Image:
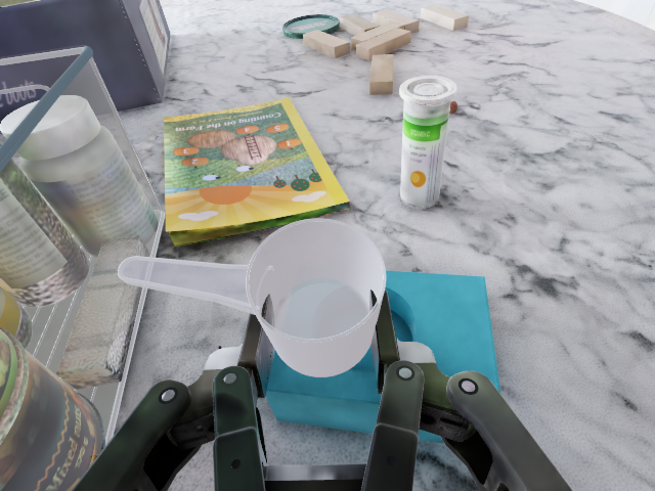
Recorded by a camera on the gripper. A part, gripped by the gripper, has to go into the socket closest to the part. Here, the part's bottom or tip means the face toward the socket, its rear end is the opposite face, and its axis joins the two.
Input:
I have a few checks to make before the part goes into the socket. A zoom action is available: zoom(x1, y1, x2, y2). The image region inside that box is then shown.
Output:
zoom(170, 170, 460, 460)
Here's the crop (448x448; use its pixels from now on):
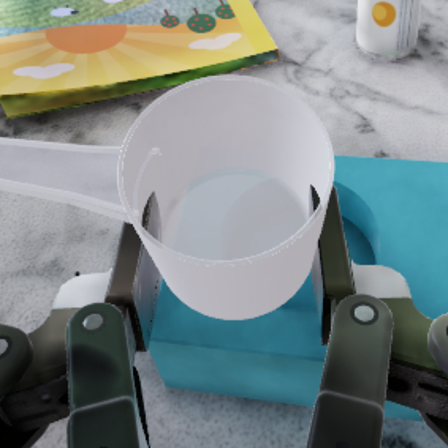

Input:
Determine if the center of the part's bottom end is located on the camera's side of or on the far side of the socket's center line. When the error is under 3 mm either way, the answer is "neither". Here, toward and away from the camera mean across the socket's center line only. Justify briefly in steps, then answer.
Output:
Bottom at (236, 240), socket at (298, 236)
Gap along the axis ≈ 16.0 mm
Pushed straight in, it lands at (241, 270)
Its miss has a component of 28.2 px towards the camera
Scale that way ≈ 2.84 px/mm
Offset = 28.2 / 2.84 = 9.9 mm
So: camera's side

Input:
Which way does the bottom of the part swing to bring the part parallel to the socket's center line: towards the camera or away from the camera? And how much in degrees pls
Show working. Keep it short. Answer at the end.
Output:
If it were straight, the part would be seen about 34° from end-on
It's seen about 21° from end-on
Its rear end leans 34 - 21 = 13° towards the camera, so its bottom points away from the camera
So: towards, 13°

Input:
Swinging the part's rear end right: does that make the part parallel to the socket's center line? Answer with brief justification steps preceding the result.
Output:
Bottom at (236, 240)
30 mm back along its center line: (229, 195)
If it were straight, that would be at (223, 172)
The difference has a component of 4.4 px right
At about 4.13 px/mm, that's 4.4 / 4.13 = 1.1 mm
Its rear end leans asin(1.1 / 30) = 2° that way, so its bottom points left
So: no
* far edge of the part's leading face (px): (230, 169)
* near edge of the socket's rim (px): (310, 310)
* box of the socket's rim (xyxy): [219, 174, 380, 309]
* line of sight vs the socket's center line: 34°
